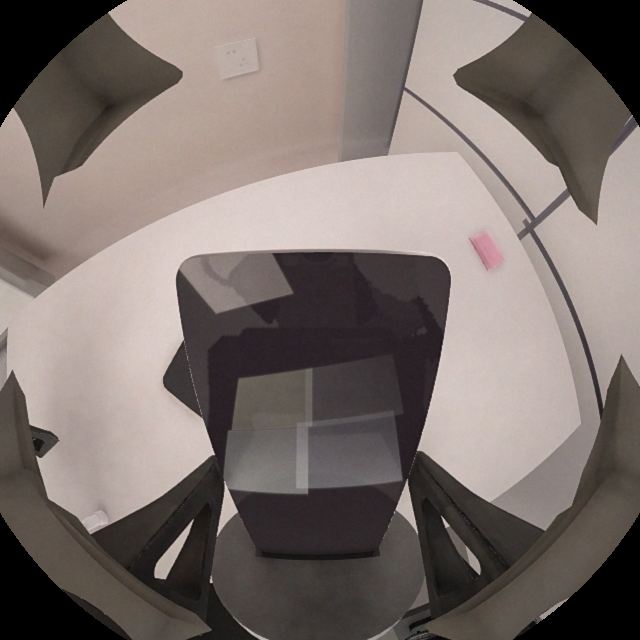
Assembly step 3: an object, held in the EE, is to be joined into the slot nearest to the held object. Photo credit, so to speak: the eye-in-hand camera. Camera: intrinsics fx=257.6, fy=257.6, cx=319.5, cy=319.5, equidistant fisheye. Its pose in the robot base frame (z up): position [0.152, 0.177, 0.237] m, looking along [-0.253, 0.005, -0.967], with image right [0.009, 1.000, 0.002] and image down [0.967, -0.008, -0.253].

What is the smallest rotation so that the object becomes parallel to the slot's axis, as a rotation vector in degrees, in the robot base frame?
[0, -10, 0]
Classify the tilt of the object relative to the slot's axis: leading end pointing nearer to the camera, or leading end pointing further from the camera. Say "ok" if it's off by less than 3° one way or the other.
Further
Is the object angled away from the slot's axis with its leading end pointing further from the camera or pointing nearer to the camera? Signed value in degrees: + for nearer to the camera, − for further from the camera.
-10
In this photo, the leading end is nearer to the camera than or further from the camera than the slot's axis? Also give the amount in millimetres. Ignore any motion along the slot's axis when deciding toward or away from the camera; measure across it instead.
Further, 1.9 mm
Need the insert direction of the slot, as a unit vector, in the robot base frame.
[0.92, 0.00, -0.38]
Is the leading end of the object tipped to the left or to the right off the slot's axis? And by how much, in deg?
0°
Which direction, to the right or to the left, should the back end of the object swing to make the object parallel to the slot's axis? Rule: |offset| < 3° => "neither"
neither
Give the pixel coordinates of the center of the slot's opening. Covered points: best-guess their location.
[317, 553]
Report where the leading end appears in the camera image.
[317, 549]
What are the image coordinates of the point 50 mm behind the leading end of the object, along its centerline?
[316, 514]
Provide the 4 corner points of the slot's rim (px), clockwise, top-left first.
[257, 543], [377, 543], [380, 556], [254, 556]
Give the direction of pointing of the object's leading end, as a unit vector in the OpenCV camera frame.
[0.00, 0.95, 0.31]
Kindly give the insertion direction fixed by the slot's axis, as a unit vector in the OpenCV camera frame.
[0.01, 0.99, 0.14]
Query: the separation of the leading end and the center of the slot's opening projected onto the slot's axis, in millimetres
3.0 mm
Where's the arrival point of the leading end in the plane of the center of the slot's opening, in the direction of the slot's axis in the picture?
[317, 551]
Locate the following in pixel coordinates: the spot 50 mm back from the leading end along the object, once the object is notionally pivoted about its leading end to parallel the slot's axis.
[316, 501]
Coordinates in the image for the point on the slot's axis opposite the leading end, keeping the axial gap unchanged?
[317, 551]
